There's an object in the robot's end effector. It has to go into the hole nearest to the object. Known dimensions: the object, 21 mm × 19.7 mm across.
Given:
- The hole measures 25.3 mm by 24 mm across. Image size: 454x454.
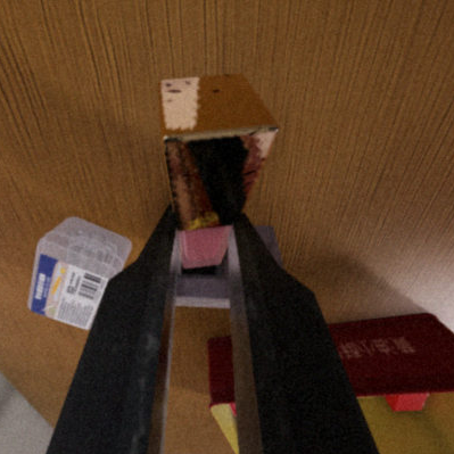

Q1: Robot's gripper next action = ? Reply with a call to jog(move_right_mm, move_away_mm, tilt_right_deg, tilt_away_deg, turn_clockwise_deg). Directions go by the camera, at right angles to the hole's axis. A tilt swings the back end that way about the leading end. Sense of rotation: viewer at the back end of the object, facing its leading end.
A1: jog(0.4, 0.0, 0, 1, 9)
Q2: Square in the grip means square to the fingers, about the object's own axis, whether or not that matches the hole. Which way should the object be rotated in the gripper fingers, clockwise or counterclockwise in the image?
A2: Clockwise
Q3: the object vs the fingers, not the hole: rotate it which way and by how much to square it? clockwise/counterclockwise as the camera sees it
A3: clockwise, 10°
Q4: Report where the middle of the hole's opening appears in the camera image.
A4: (199, 251)
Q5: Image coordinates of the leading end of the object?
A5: (198, 247)
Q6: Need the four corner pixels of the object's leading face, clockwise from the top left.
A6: (179, 232), (212, 228), (220, 264), (183, 269)
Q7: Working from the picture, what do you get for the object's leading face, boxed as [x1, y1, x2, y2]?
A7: [179, 228, 220, 269]
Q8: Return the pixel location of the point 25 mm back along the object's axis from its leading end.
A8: (200, 227)
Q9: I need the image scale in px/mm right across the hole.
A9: 1.7
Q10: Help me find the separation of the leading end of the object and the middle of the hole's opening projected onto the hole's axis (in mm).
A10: 6.5
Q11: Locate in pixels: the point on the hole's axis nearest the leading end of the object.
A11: (199, 247)
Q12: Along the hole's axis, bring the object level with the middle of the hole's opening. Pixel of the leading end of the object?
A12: (198, 251)
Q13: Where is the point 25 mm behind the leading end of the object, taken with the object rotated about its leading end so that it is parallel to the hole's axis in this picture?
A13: (200, 226)
